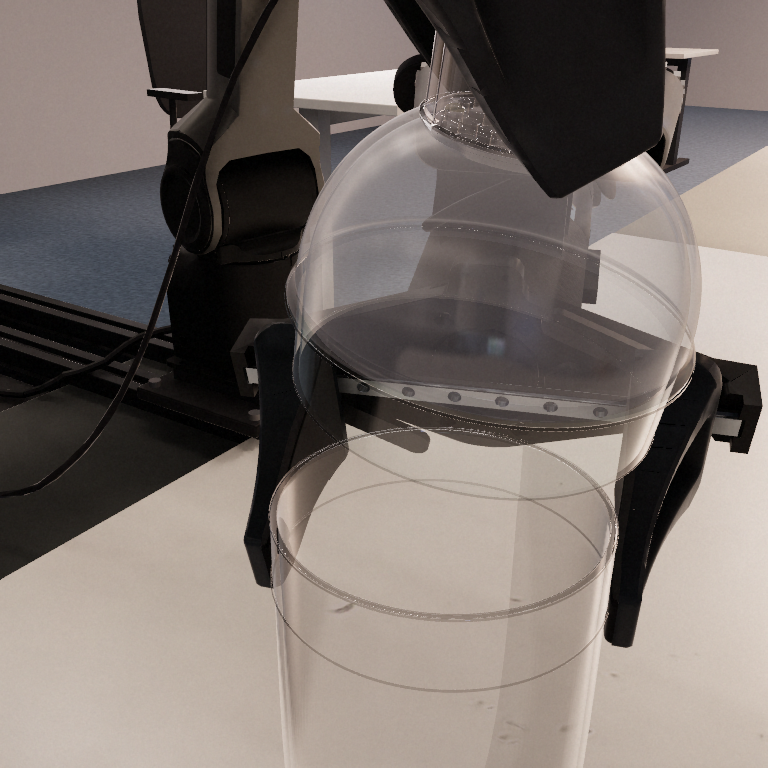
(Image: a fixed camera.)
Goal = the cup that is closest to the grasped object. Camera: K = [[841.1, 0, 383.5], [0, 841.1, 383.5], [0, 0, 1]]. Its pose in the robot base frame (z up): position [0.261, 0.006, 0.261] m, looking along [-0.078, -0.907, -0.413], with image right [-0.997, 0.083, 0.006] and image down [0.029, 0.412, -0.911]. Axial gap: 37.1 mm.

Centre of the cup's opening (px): (441, 505)
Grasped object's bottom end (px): (473, 380)
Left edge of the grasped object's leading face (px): (295, 352)
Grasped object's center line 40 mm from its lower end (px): (509, 213)
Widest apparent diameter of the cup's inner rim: 335 px
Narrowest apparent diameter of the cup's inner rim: 183 px
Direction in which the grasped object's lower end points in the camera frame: [-0.12, 0.83, 0.54]
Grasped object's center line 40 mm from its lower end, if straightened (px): (482, 202)
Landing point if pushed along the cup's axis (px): (465, 519)
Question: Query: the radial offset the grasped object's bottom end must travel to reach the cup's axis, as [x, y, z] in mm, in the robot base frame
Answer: [4.9, -6.7, 0.0]
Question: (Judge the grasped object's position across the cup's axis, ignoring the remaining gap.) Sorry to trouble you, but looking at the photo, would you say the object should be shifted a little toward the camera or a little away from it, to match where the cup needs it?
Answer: away
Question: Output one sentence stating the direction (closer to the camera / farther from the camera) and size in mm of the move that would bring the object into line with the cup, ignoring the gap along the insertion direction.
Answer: Move it 5.7 mm farther from the camera.
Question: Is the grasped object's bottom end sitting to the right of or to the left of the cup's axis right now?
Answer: Right
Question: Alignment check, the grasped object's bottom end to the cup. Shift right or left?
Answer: Left
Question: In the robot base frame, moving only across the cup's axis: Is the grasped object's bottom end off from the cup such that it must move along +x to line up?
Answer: Yes
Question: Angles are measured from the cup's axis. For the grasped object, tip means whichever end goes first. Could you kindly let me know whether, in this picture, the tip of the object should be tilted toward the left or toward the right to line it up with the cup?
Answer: The tip should be tilted toward the right.
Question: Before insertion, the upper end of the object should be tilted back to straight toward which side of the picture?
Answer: Left
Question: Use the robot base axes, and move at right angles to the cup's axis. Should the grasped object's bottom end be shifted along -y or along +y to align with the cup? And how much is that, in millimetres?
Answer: -y, 6.7 mm
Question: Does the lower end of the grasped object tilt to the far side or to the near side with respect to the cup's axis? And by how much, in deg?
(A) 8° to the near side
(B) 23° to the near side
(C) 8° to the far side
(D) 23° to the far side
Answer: C
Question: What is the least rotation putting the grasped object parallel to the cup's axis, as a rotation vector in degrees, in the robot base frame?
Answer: [9, 6, 0]
